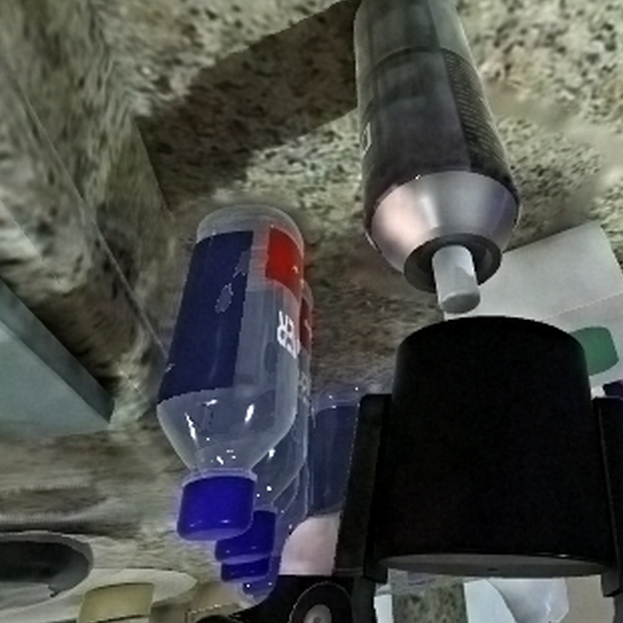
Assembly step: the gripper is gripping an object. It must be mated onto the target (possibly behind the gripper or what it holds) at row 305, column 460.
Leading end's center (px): x=489, y=361
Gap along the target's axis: 16 mm
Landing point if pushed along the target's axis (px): x=479, y=313

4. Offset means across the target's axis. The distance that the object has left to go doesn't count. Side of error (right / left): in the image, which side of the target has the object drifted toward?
Right

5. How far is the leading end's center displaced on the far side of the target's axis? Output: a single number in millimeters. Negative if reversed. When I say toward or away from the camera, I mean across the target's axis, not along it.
6

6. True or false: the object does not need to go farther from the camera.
True
